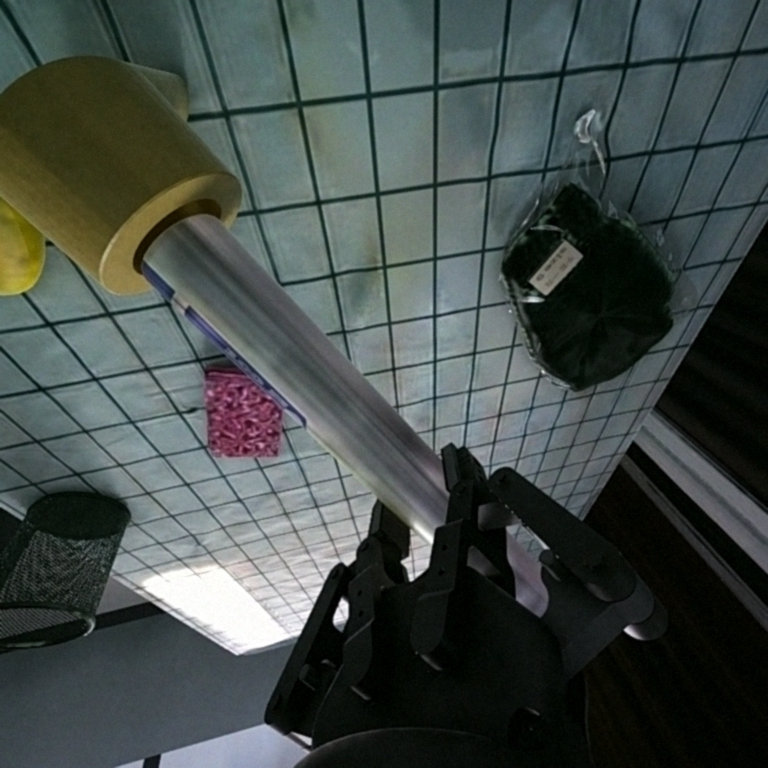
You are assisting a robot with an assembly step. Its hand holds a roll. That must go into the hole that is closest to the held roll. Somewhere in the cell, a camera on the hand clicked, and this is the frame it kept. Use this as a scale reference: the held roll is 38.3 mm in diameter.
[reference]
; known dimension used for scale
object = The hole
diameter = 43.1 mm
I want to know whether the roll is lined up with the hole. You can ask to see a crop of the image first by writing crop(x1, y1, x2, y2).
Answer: crop(60, 130, 450, 520)
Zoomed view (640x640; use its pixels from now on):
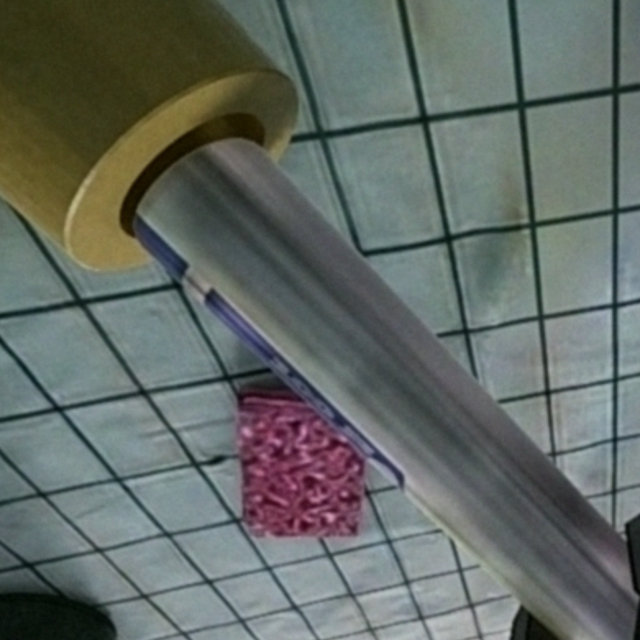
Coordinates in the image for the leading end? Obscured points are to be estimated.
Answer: [194, 187]
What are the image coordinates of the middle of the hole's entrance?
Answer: [197, 178]
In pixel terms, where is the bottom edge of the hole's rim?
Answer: [129, 236]
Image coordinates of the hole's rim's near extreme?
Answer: [166, 146]
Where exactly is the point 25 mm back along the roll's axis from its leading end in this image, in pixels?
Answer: [271, 265]
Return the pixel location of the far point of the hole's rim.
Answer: [220, 202]
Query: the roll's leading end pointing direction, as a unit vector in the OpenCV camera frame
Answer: [-0.65, -0.71, -0.26]
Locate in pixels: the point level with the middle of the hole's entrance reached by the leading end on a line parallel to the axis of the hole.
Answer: [191, 184]
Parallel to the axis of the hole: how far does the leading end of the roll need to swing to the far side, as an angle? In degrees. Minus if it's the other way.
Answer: 0
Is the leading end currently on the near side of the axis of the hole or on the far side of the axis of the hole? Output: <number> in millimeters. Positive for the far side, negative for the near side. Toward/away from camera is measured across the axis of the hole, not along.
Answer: 0.3
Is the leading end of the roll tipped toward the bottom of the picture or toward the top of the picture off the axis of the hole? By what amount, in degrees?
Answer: 1° up
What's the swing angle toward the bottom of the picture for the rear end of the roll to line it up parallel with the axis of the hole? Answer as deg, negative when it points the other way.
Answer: -1
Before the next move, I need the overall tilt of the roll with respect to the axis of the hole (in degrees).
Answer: 1
